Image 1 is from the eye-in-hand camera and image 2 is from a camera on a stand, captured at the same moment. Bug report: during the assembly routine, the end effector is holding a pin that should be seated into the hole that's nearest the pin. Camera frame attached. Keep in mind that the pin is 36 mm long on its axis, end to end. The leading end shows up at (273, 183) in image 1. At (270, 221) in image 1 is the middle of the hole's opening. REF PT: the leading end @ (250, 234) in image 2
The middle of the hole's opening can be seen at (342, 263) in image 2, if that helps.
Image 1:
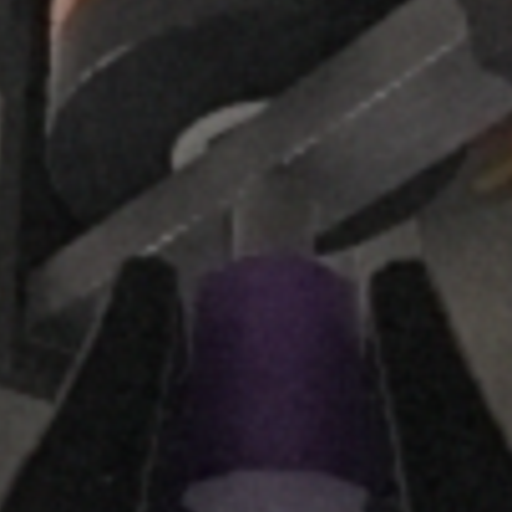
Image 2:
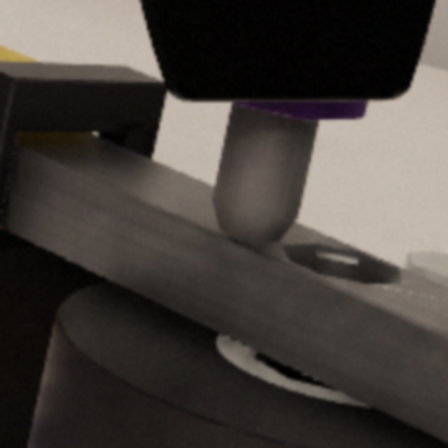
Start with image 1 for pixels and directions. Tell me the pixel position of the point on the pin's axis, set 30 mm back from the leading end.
(275, 442)
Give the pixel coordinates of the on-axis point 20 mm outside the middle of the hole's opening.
(288, 380)
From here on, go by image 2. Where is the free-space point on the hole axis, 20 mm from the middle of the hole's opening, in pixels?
(391, 57)
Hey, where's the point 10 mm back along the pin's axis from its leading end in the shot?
(271, 132)
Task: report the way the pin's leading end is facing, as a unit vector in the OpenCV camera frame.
[-0.22, 0.94, 0.28]
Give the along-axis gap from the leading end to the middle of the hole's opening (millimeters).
0.9 mm
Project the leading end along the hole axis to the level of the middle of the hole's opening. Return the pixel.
(248, 243)
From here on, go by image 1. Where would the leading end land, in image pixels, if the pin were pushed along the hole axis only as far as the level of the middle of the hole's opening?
(273, 177)
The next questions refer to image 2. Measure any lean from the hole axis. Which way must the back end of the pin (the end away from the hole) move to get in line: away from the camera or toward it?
Away from the camera
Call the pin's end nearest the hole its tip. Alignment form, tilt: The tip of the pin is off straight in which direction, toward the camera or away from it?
The tip is off straight by 5° away from the camera.
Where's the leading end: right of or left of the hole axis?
left
